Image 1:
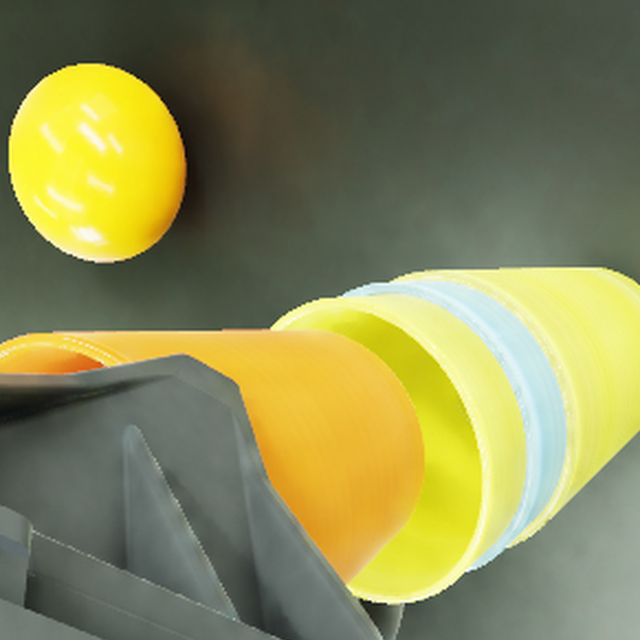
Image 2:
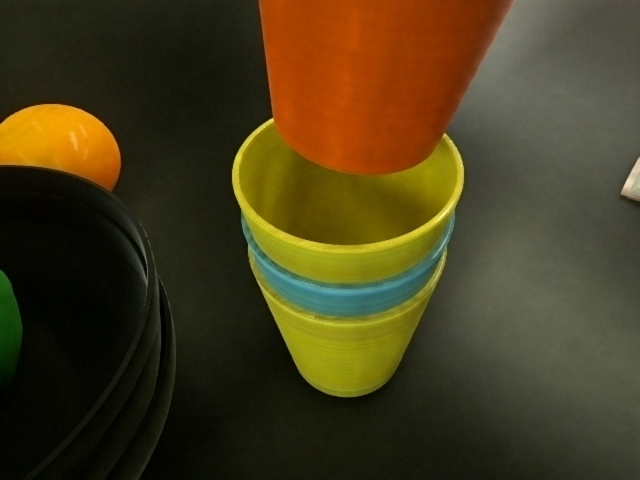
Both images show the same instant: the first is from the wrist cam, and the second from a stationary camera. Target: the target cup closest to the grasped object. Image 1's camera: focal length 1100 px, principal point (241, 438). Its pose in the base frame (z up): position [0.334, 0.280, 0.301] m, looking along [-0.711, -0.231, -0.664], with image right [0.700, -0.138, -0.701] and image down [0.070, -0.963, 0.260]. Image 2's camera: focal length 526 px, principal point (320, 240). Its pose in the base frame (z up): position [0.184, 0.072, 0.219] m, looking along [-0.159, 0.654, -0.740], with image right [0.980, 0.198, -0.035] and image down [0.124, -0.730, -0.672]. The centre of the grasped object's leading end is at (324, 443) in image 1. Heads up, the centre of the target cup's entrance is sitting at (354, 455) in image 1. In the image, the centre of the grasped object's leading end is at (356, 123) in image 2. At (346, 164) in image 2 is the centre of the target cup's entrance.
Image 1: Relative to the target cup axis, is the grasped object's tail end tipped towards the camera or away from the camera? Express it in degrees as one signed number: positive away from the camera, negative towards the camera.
-8

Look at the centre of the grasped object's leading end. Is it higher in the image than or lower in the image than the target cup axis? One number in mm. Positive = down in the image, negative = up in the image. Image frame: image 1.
-5.3

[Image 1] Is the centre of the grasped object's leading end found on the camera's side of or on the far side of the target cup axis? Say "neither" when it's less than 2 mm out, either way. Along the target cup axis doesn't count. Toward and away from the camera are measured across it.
camera's side

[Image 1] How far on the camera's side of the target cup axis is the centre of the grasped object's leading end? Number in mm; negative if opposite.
4.2
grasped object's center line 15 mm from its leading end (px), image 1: (288, 458)
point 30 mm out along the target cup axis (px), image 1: (270, 490)
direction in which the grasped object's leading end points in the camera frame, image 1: [0.61, -0.23, 0.76]
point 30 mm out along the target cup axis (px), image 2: (347, 85)
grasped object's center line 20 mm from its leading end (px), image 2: (366, 68)
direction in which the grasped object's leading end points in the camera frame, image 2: [-0.10, 0.68, 0.73]
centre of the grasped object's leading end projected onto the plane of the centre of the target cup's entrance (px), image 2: (355, 152)
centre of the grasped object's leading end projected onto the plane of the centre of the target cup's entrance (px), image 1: (357, 430)

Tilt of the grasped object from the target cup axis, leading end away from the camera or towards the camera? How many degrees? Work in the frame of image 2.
1° towards
